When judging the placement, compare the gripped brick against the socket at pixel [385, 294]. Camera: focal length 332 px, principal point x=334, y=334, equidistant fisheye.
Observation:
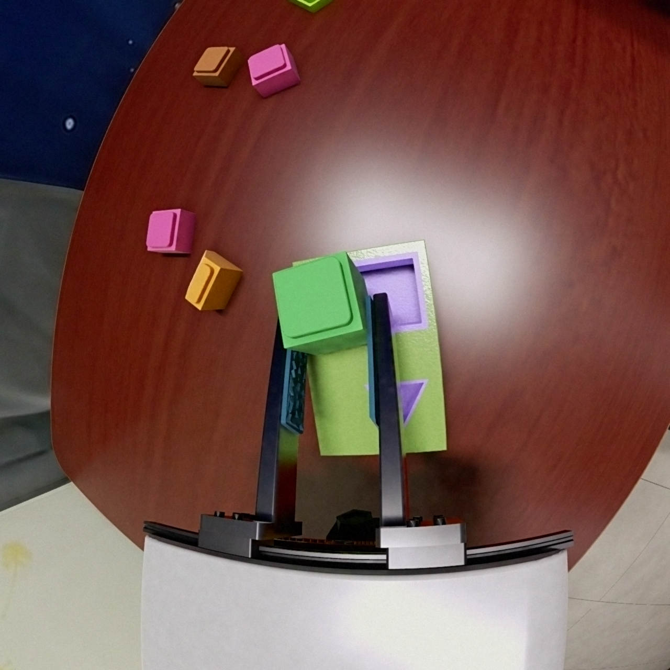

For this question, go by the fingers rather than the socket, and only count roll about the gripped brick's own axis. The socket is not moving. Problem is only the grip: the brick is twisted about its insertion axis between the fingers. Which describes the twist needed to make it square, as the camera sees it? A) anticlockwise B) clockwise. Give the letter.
B
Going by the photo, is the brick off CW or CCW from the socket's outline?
It's off 7° CCW.
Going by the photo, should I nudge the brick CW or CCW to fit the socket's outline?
Nudge it 7° CW.
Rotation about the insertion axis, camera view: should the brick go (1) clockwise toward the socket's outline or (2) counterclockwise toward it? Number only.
1
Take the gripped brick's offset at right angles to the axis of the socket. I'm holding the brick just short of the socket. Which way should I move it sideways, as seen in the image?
Right.
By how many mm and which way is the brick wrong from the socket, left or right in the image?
21.4 mm left
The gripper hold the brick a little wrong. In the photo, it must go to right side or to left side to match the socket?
Right side
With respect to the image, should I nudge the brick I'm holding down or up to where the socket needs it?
up
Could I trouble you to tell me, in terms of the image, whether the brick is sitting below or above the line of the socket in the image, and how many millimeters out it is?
Below, 11.0 mm
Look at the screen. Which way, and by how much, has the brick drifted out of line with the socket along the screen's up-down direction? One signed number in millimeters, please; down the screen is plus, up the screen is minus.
+11.0 mm
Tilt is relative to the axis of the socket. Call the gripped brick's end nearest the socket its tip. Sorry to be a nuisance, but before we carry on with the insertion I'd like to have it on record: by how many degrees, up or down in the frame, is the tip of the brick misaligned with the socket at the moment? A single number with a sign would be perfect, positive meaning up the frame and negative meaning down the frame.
-12°
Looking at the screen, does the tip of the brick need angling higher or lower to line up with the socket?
Higher
